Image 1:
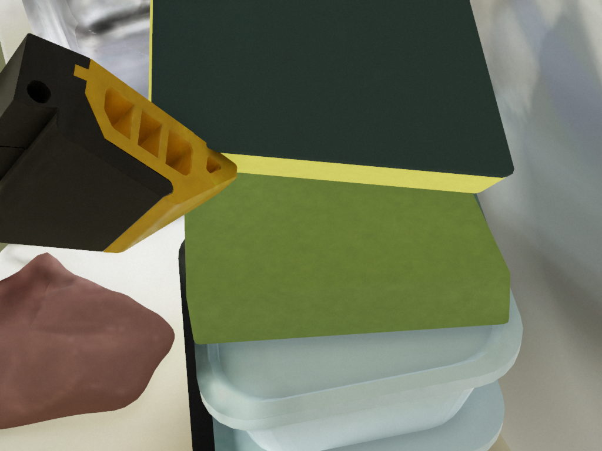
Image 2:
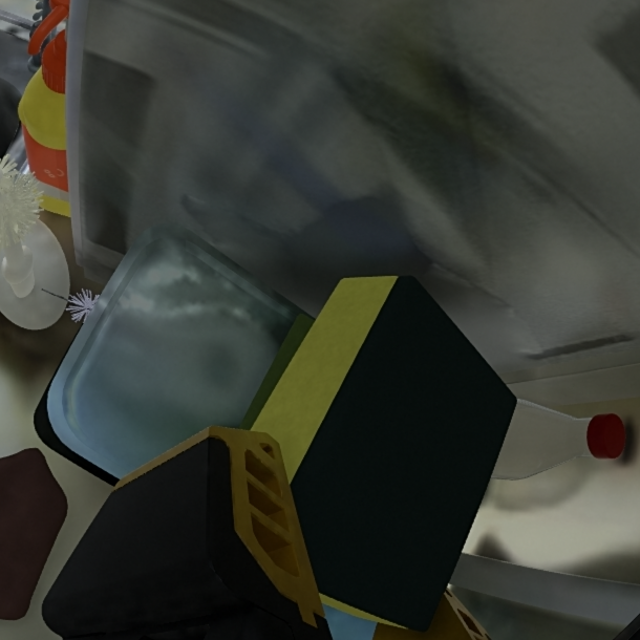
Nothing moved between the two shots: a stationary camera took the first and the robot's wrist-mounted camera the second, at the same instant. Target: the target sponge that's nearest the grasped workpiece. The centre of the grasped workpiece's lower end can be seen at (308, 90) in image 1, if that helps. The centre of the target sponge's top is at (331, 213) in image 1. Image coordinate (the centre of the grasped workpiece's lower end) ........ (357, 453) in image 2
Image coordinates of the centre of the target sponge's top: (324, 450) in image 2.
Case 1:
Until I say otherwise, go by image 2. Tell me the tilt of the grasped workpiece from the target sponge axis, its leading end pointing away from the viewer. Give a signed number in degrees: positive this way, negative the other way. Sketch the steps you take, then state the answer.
Leading end at (357, 453)
20 mm back along its center line: (401, 455)
If it were straight, that would be at (389, 455)
The difference has a component of 13.4 px away from the viewer
At about 2.7 px/mm, that's 13.4 / 2.7 = 5.0 mm
Its back end leans asin(5.0 / 20) = 14° that way, so its leading end points toward the viewer
=> -14
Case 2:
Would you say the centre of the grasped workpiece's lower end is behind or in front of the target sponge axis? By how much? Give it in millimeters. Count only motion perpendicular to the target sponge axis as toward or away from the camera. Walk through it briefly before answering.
Image 2: leading end at (357, 453), target sponge at (324, 450)
Image 1: leading end at (308, 90), target sponge at (331, 213)
Let g be the gap along the axis, d the offset away from image 2's camera, and s the offset downward in image 2
s ≈ 0.4 mm
In image 2 it looks 11.0 mm out along the axis: 0.43 g + 0.9 d = 11.0
In image 1 it looks 40.1 mm out along the axis: 0.69 g - 0.63 d - 0.37 s = 40.1
Solving: g = 48.4 mm, d = -10.9 mm
=> in front, 10.9 mm
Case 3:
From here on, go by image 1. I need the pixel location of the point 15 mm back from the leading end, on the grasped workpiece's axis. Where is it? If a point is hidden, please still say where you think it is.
(312, 60)
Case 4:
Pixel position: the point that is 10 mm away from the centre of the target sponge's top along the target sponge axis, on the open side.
(330, 193)
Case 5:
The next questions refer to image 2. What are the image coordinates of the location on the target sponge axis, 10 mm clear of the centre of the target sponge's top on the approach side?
(335, 450)
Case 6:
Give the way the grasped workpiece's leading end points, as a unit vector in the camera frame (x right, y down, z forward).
[-0.74, 0.13, 0.66]
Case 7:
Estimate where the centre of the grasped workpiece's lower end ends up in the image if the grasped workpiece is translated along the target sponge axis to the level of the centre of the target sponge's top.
(301, 449)
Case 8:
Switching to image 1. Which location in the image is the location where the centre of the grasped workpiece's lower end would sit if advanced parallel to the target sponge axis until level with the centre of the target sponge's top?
(314, 195)
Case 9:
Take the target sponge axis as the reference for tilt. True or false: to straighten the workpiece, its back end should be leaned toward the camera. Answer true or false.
false
